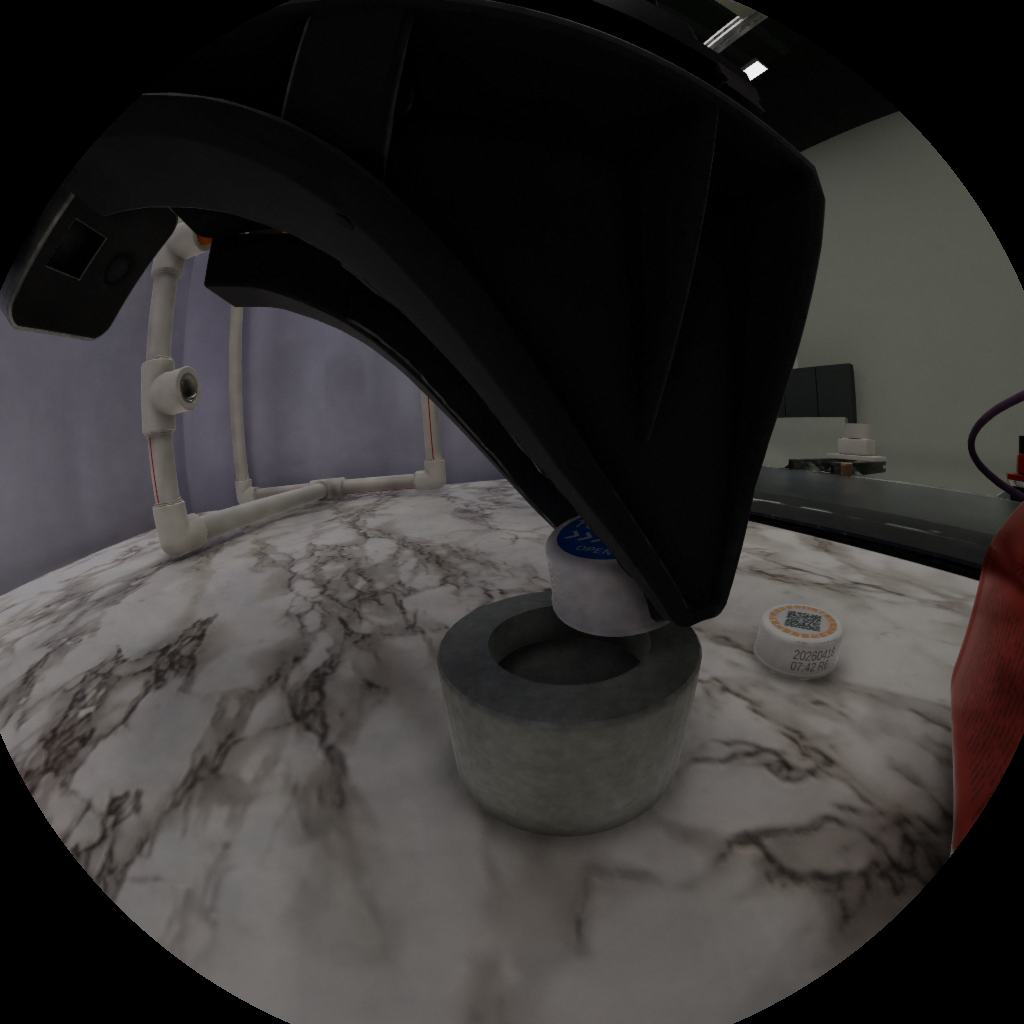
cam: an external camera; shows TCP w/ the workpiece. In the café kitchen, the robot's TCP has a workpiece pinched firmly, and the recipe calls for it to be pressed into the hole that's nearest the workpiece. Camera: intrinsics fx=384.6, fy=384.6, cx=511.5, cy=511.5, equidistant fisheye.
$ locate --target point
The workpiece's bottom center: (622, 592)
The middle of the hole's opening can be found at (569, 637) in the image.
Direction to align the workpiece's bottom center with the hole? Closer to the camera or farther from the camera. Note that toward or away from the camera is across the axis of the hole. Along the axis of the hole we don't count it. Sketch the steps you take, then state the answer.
Bottom at (622, 592), hole at (569, 637)
Gap along the axis ≈ 5.1 mm
Pushed straight in, it lands at (621, 613)
Its miss has a component of 24.8 px farther from the camera
Scale that way ≈ 2.16 px/mm
Offset = 24.8 / 2.16 = 11.5 mm
Answer: closer
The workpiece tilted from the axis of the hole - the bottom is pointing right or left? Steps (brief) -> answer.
Bottom at (622, 592)
10 mm back along its center line: (618, 552)
If it were straight, that would be at (623, 548)
The difference has a component of 5.4 px left
At about 4.72 px/mm, that's 5.4 / 4.72 = 1.1 mm
Its back end leans asin(1.1 / 10) = 6° that way, so its bottom points right
Answer: right
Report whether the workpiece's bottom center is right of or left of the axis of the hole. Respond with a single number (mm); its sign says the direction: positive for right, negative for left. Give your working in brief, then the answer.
Bottom at (622, 592), hole at (569, 637)
Gap along the axis ≈ 5.1 mm
Pushed straight in, it lands at (621, 613)
Its miss has a component of 51.3 px right
Scale that way ≈ 4.73 px/mm
Offset = 51.3 / 4.73 = 10.8 mm
Answer: +10.8
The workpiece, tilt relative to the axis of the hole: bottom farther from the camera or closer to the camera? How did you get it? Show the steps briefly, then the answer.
If it were straight, the workpiece would be seen about 68° from end-on
It's seen about 57° from end-on
Its back end leans 68 - 57 = 11° closer to the camera, so its bottom points farther from the camera
Answer: farther
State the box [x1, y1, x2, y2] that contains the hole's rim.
[488, 604, 650, 684]
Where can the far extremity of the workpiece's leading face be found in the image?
(617, 559)
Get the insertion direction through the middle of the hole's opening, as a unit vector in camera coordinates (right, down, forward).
[0.06, 0.98, 0.18]
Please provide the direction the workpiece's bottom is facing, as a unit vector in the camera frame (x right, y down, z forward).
[0.21, 0.93, 0.32]
